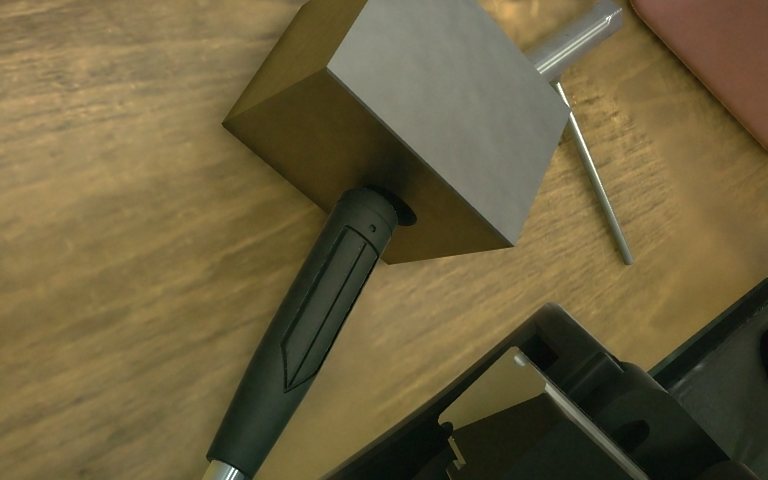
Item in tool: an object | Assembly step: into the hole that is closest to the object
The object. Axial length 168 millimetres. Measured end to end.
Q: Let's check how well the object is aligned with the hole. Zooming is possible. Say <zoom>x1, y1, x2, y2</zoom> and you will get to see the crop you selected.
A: <zoom>170, 60, 480, 370</zoom>
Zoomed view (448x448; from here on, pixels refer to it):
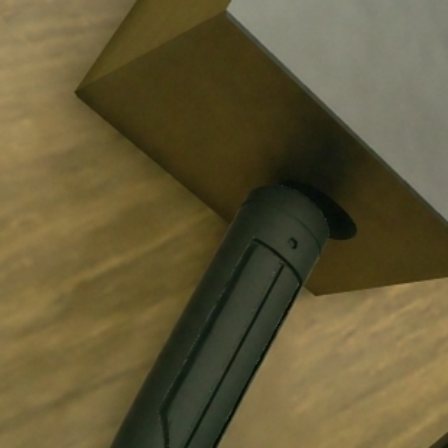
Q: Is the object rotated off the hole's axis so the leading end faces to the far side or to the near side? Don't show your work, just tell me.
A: far side
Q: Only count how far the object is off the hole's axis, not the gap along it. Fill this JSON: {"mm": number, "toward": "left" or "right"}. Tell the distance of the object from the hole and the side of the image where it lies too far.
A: {"mm": 4.1, "toward": "left"}
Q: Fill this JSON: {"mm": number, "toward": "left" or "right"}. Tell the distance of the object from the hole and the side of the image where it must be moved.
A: {"mm": 4.1, "toward": "right"}
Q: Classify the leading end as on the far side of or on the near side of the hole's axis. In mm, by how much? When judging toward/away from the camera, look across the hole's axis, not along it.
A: near side, 0.2 mm
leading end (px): (292, 208)
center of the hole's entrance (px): (315, 210)
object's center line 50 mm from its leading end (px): (176, 419)
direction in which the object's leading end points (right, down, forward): [0.40, -0.76, 0.52]
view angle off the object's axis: 57°
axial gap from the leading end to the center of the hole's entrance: 2.0 mm
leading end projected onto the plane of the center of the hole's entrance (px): (297, 200)
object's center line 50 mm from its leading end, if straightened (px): (175, 428)
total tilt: 6°
